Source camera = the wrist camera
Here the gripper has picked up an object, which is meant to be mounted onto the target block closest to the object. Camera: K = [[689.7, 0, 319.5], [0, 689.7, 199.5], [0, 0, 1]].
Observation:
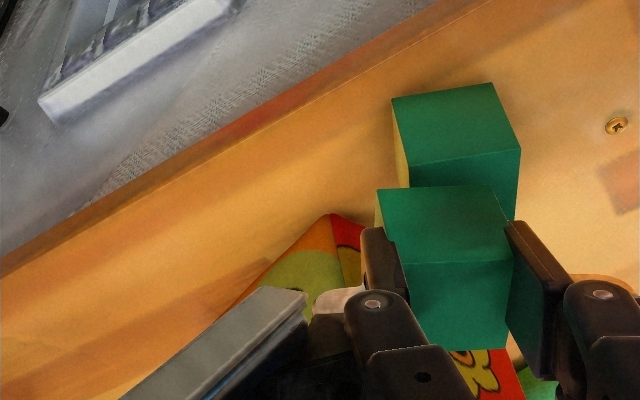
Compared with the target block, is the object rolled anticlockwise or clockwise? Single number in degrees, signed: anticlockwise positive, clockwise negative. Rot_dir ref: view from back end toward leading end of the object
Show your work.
Across its leading end, its midline runs from (373, 233) to (482, 228)
Matched to the target block, that would run from (373, 239) to (483, 222)
So it's rolled about 9° clockwise
So: -9

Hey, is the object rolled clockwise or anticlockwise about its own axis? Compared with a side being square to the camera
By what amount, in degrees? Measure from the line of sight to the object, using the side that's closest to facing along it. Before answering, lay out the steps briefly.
Across its leading end, its midline runs from (373, 233) to (482, 228)
Square to the camera, that would run from (375, 247) to (482, 215)
So it's rolled about 18° clockwise
So: 18 deg clockwise

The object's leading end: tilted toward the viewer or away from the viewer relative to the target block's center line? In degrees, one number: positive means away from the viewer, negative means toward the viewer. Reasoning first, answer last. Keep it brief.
Leading end at (428, 231)
20 mm back along its center line: (444, 282)
If it were straight, that would be at (444, 291)
The difference has a component of 7.9 px toward the viewer
At about 2.44 px/mm, that's 7.9 / 2.44 = 3.2 mm
Its back end leans asin(3.2 / 20) = 9° that way, so its leading end points away from the viewer
So: 9

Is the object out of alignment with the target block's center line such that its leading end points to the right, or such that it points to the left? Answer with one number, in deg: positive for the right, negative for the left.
-2

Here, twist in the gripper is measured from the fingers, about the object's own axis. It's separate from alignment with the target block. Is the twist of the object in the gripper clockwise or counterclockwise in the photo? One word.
clockwise

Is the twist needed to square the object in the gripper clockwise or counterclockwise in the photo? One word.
counterclockwise

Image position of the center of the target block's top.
(464, 197)

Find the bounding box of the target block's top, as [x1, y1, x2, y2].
[407, 147, 522, 240]

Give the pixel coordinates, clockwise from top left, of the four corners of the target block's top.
(407, 166), (522, 147), (515, 224), (412, 240)

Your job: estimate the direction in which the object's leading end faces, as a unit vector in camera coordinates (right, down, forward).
[-0.07, -0.58, 0.81]

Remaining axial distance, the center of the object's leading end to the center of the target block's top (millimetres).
8.3 mm

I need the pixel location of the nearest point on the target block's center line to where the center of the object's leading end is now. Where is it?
(471, 219)

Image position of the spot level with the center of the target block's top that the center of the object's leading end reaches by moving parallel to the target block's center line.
(422, 208)
